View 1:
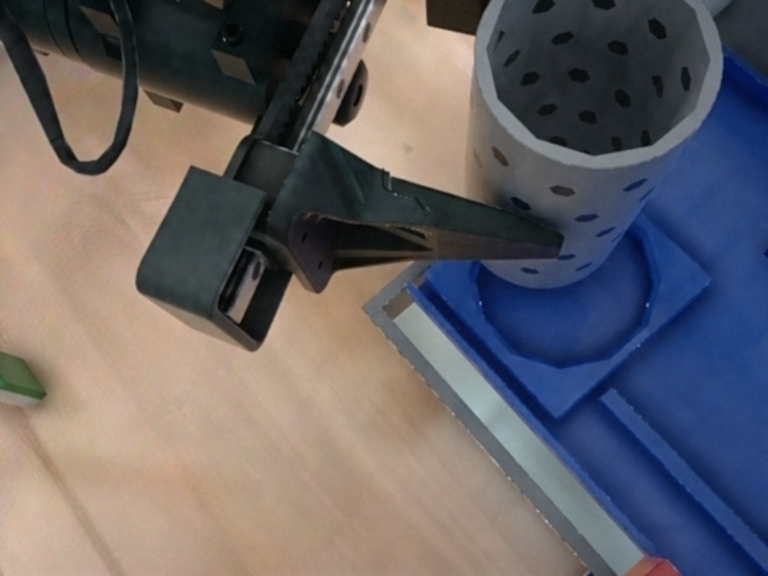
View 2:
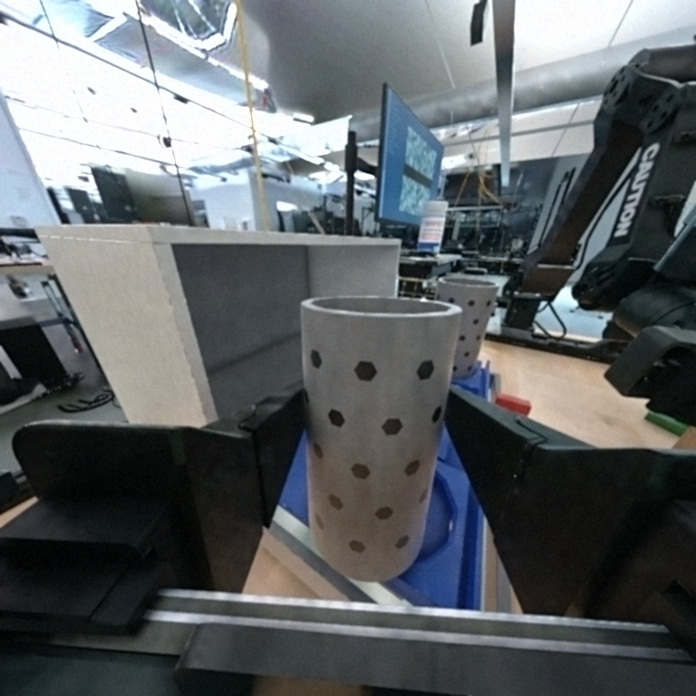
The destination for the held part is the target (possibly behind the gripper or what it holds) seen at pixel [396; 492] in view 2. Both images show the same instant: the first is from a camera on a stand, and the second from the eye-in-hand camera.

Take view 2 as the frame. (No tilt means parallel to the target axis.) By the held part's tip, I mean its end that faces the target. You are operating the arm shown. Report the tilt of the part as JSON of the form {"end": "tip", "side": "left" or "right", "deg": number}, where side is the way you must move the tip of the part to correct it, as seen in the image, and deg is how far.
{"end": "tip", "side": "left", "deg": 2}

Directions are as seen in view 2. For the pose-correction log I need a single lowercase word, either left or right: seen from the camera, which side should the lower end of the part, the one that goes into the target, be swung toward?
left

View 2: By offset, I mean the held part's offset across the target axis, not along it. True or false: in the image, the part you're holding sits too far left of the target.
True

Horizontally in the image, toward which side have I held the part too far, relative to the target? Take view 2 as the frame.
The left.

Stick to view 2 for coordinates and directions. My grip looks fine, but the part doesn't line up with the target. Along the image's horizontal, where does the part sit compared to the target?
To the left of it.

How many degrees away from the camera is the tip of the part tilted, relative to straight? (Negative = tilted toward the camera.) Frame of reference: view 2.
-7°

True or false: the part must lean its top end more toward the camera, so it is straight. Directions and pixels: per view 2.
True

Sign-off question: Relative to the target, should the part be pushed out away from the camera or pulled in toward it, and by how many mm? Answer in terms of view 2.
Out away from the camera, 19.1 mm
